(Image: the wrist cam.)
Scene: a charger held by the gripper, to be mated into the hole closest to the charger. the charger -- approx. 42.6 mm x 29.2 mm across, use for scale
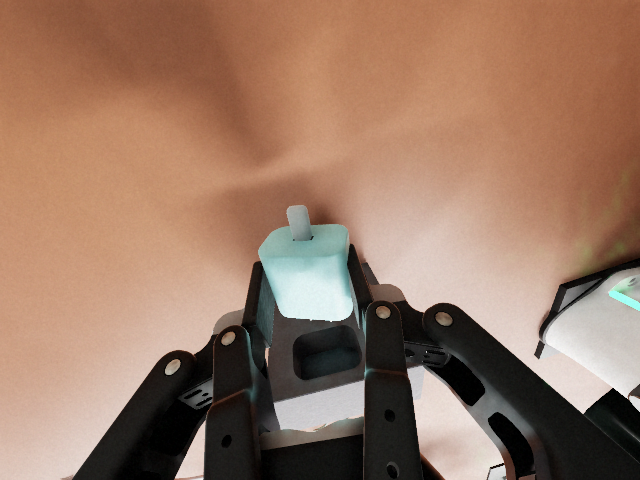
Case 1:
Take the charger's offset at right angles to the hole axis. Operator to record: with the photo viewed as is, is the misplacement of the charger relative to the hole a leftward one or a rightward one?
Rightward

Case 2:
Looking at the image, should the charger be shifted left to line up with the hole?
Yes

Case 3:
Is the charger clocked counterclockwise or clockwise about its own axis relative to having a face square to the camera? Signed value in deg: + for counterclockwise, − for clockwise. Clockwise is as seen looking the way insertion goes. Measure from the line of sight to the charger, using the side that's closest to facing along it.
-22

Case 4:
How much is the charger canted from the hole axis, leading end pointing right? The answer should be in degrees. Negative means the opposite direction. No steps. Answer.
-1

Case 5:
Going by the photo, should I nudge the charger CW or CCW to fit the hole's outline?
Nudge it 21° CCW.

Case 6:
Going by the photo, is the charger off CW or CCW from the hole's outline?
It's off 21° CW.

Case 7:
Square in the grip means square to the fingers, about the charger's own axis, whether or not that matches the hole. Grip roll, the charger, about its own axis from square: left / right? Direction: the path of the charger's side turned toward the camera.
Left
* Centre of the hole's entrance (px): (325, 349)
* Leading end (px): (321, 317)
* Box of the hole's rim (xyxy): [292, 325, 361, 379]
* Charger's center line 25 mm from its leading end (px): (314, 287)
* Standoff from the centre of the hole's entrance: 32 mm
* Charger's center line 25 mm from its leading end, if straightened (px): (314, 288)
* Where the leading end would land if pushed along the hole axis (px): (329, 348)
